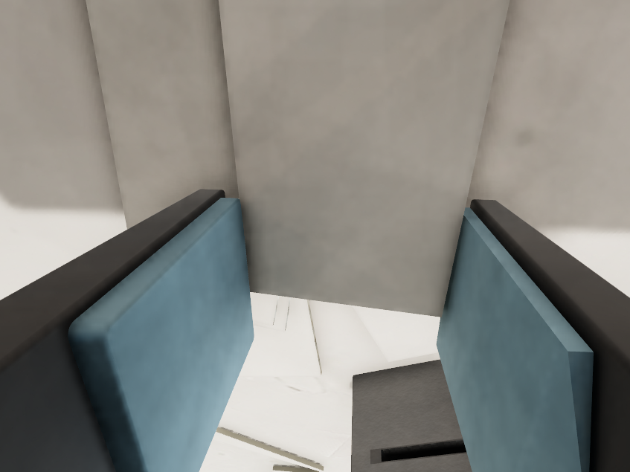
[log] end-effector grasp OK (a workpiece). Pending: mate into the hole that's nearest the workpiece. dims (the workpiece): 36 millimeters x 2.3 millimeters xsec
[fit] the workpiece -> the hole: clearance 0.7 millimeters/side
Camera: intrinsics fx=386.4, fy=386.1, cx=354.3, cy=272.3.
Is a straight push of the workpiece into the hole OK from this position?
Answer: No. Swing the workpiece's rear end 24° to the left and 15° toward the bottom of the picture, pivoting on its leading end. Roll it 5° anticlockwise, as seen from its rear end. Move the workpiece 2.1 mm to the right and 3.5 mm toward the bottom of the picture. Then push it straight in.

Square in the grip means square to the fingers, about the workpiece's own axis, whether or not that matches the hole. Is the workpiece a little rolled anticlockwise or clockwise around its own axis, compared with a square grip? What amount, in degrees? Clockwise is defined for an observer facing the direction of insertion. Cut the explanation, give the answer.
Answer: 7° clockwise

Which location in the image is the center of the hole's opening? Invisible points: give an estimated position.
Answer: (439, 448)

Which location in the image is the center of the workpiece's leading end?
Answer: (343, 300)

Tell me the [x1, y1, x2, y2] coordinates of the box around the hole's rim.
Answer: [380, 434, 505, 461]

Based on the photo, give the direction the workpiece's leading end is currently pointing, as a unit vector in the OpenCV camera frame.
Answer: [-0.06, 0.86, 0.51]

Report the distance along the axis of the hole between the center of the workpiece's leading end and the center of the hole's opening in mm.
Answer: 71.3 mm

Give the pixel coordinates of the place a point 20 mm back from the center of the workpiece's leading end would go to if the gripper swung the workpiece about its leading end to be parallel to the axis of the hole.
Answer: (293, 222)

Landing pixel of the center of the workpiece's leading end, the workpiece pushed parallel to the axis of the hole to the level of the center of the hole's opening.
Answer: (431, 437)
